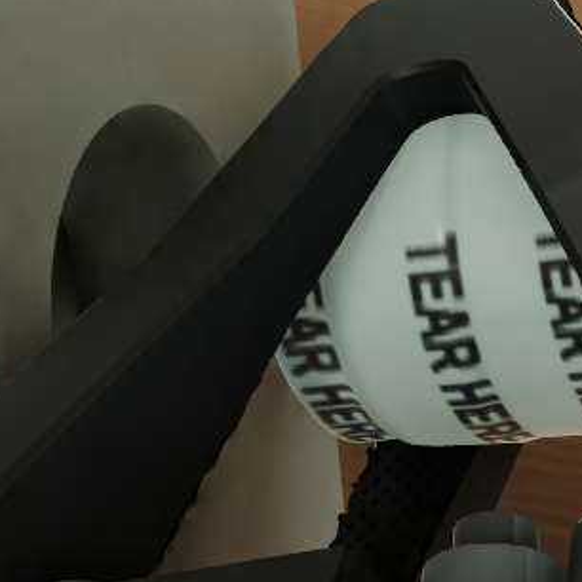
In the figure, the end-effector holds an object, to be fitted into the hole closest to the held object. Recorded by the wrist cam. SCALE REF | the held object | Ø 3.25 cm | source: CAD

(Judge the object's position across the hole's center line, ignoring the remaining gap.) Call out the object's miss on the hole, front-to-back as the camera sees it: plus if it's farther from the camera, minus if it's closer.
+7.0 mm
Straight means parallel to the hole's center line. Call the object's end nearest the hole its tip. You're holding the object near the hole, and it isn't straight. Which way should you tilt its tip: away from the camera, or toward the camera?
toward
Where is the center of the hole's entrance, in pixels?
(163,298)
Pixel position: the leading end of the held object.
(345,256)
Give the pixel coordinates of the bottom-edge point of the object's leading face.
(359,440)
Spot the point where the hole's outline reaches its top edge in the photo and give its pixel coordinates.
(156,104)
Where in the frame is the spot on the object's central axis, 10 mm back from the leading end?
(447,246)
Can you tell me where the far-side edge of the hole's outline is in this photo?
(248,290)
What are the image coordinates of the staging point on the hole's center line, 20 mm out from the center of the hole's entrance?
(379,283)
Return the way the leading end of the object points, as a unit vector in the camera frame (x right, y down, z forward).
[-0.90, 0.16, 0.41]
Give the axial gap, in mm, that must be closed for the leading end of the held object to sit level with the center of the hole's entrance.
14.4 mm
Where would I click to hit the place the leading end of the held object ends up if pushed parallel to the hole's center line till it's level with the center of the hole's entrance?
(200,267)
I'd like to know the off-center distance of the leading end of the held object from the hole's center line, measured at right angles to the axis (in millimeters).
7.5
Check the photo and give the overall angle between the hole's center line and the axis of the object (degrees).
8
